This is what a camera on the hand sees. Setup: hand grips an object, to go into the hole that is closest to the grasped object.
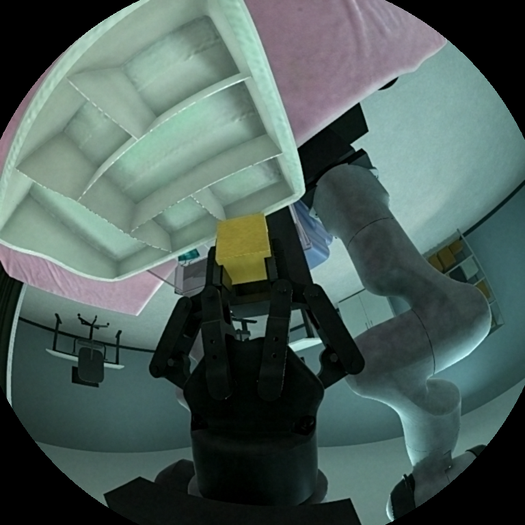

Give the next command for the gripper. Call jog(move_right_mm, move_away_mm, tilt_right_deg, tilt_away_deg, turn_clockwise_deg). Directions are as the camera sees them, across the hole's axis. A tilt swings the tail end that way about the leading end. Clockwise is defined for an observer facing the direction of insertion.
jog(0.5, -0.3, 5, -2, -2)
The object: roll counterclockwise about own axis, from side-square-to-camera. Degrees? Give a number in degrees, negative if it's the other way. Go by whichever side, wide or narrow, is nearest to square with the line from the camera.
-12.8
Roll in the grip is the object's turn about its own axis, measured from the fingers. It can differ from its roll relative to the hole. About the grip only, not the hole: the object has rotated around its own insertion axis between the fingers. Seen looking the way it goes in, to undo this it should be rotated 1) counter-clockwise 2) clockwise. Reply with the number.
2
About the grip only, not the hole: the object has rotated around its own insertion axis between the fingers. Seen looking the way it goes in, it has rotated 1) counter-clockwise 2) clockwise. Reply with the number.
1
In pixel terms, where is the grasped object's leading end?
(251, 262)
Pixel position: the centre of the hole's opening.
(254, 274)
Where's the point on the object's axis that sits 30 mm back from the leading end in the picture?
(242, 239)
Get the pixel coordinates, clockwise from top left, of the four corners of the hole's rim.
(233, 261), (271, 254), (278, 289), (235, 296)
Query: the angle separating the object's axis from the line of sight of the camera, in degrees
35.3 degrees
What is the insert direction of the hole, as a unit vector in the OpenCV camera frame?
[0.07, 0.54, 0.84]
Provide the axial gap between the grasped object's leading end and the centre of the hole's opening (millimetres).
20.0 mm
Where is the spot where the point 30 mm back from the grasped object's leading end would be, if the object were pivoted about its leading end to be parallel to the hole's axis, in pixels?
(246, 239)
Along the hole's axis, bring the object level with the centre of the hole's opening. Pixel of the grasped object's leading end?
(254, 274)
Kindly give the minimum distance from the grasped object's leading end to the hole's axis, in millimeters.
0.6 mm
